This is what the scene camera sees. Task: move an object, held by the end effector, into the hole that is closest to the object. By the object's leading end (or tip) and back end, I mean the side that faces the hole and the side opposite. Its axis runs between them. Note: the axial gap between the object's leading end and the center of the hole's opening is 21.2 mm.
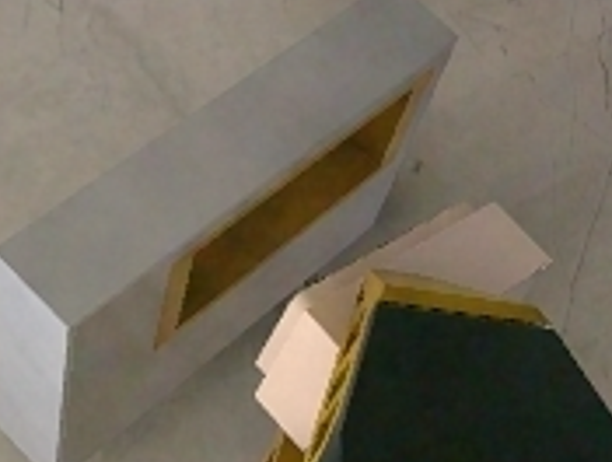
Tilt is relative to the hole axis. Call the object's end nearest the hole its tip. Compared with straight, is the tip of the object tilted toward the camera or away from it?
The tip is tilted 4° away from the camera.

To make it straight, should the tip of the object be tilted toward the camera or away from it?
The tip should be tilted 4° toward the camera.

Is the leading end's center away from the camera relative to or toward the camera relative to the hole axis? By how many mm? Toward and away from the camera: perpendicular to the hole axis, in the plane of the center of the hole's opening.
Can't tell exactly from this view: somewhere between 2 mm toward and 11 mm away. I'd look again from closer, or from another side.

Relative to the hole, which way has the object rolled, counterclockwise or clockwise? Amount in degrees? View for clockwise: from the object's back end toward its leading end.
14° clockwise

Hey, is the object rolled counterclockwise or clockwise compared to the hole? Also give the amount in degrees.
14° clockwise

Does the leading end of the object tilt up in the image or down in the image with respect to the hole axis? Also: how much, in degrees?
3° up

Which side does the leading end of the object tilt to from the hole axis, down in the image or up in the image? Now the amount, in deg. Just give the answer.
3° up

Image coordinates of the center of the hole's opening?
(296, 206)

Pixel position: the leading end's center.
(364, 278)

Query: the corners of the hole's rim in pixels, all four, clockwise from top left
(194, 253), (414, 86), (378, 168), (175, 329)

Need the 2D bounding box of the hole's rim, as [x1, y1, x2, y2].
[175, 86, 414, 329]

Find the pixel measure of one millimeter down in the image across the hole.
4.5

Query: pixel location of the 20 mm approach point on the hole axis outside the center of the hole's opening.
(361, 268)

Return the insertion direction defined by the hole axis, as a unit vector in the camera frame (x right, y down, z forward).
[-0.72, -0.67, 0.18]

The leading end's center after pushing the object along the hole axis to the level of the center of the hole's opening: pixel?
(297, 214)
